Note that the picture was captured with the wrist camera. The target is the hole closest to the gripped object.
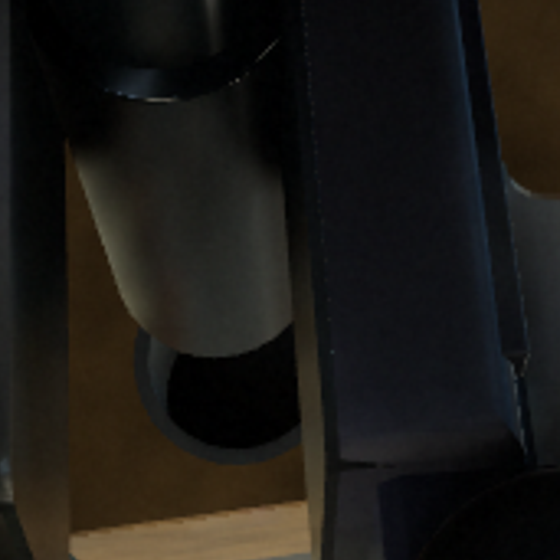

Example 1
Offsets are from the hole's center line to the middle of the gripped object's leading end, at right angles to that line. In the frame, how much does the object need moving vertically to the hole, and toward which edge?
1.9 mm, toward the top edge
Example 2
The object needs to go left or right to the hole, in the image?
Left
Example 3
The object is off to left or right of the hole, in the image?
Right
